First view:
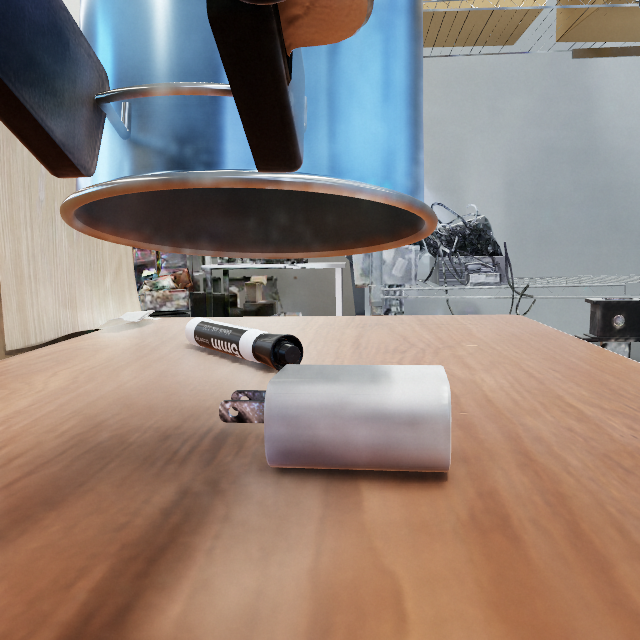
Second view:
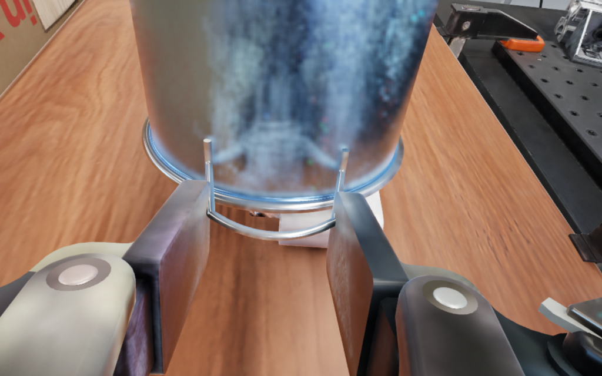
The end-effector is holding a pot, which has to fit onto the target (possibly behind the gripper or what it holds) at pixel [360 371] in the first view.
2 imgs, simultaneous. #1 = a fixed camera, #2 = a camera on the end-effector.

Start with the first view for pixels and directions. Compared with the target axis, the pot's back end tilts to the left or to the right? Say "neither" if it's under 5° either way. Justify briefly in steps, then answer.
Lower end at (254, 232)
10 mm back along its center line: (255, 196)
If it were straight, that would be at (254, 195)
The difference has a component of 0.8 px to the right
At about 3.73 px/mm, that's 0.8 / 3.73 = 0.2 mm
Its back end leans asin(0.2 / 10) = 1° that way, so its lower end points to the left
Answer: neither

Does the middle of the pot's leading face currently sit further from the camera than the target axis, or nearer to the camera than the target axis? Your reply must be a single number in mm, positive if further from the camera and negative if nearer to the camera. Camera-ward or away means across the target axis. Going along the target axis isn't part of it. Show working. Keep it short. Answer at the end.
The first view: lower end at (254, 232), target at (360, 371)
The second view: lower end at (277, 130), target at (332, 193)
Let g be the gap along the axis, d the offset away from the first view's camera, and s the offset to the right in the first view
s ≈ -28.2 mm
In the first view it looks 37.4 mm out along the axis: 0.98 g + 0.18 d + 0.01 s = 37.4
In the second view it looks 18.8 mm out along the axis: 0.69 g + 0.68 d + 0.25 s = 18.8
Solving: g = 38.7 mm, d = -1.2 mm
Answer: -1.2

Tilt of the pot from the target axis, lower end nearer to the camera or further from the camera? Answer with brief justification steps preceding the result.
If it were straight, the pot would be seen about 92° from end-on
It's seen about 101° from end-on
Its back end leans 101 - 92 = 9° further from the camera, so its lower end points nearer to the camera
Answer: Nearer
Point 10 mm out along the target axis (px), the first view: (360, 336)
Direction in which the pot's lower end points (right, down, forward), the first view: [0.00, 1.00, -0.05]
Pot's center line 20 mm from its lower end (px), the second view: (280, 80)
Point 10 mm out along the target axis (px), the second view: (335, 178)
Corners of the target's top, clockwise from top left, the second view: (283, 167), (377, 174), (385, 221), (280, 213)
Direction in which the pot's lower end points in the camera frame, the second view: [-0.10, 0.79, 0.61]
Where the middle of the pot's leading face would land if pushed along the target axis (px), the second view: (272, 196)
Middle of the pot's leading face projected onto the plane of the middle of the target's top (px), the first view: (258, 374)

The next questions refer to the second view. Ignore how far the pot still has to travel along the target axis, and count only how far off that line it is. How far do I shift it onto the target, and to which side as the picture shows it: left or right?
27.2 mm to the right
